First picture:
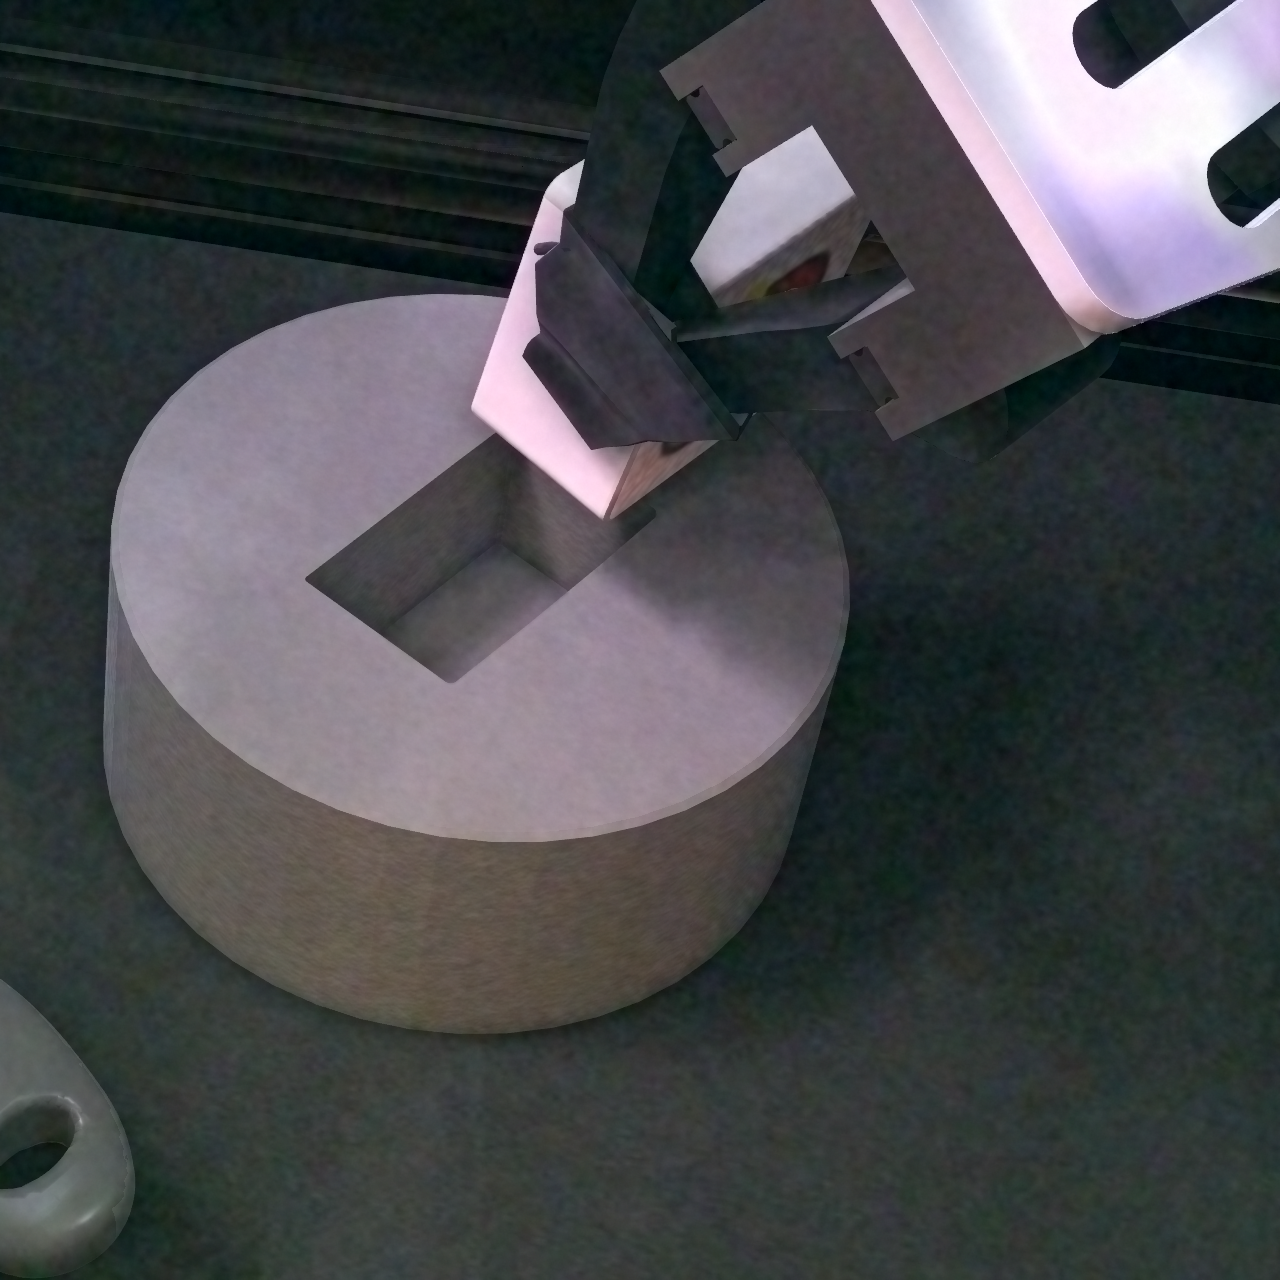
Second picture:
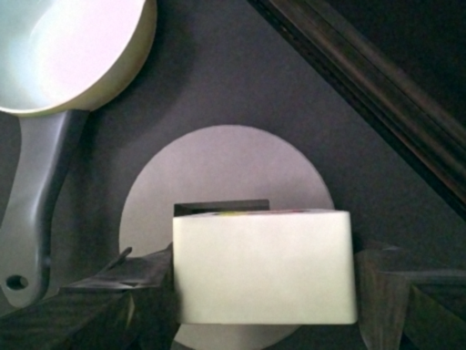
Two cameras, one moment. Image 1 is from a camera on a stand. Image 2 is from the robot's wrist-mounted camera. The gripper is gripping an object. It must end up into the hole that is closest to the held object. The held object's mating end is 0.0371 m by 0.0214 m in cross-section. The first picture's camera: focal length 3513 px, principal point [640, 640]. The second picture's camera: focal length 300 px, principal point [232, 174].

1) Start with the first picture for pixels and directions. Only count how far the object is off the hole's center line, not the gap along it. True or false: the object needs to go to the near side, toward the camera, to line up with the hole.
True
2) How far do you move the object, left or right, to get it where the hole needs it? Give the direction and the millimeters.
13.9 mm left
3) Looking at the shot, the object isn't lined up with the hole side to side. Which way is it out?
Right
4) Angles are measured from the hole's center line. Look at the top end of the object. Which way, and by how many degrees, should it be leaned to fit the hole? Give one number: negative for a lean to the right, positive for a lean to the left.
+8.6°
